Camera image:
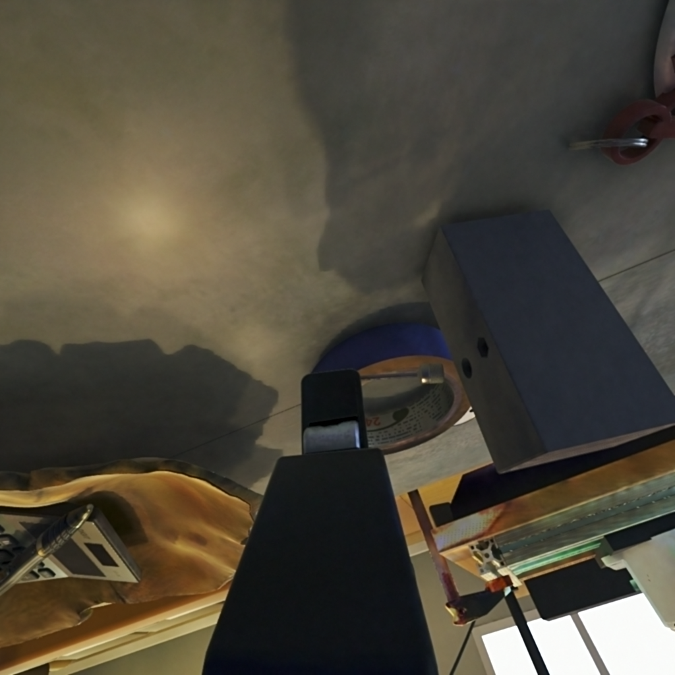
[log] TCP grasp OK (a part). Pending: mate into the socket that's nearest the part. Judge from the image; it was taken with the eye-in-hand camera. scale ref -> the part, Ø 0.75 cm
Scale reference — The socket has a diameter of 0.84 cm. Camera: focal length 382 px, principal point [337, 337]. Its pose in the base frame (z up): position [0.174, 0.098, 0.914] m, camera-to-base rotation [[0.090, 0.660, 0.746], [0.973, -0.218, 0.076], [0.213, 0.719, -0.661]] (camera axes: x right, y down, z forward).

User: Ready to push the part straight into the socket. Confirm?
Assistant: Not yet. Swing the part's tail end 7° toward the bottom of the picture and 11° to the near side, pivoting on its leading end. Move the part 5.3 mm to the far side. Then guide it straight in.
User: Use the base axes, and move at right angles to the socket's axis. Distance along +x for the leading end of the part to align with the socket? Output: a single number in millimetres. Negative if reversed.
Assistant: 4.4
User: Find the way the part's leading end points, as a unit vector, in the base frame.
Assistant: [-0.03, 0.98, 0.22]
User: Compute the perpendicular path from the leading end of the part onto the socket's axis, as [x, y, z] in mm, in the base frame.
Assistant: [4.4, -0.3, -2.9]
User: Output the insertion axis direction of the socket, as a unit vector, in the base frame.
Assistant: [0.07, 1.00, 0.00]
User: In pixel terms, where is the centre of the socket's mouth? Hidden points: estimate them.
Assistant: [466, 368]
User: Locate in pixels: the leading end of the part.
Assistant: [442, 372]
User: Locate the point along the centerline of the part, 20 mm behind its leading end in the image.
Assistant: [388, 376]
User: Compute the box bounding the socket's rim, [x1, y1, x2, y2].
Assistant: [461, 357, 472, 378]
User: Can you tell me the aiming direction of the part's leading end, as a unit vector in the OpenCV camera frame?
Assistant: [0.99, -0.08, -0.09]
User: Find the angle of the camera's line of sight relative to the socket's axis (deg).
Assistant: 65
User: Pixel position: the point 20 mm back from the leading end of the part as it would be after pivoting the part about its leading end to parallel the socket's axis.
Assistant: [391, 382]
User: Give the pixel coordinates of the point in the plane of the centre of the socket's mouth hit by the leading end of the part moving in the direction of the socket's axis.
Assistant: [472, 366]
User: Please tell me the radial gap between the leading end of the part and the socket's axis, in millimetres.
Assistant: 5.3
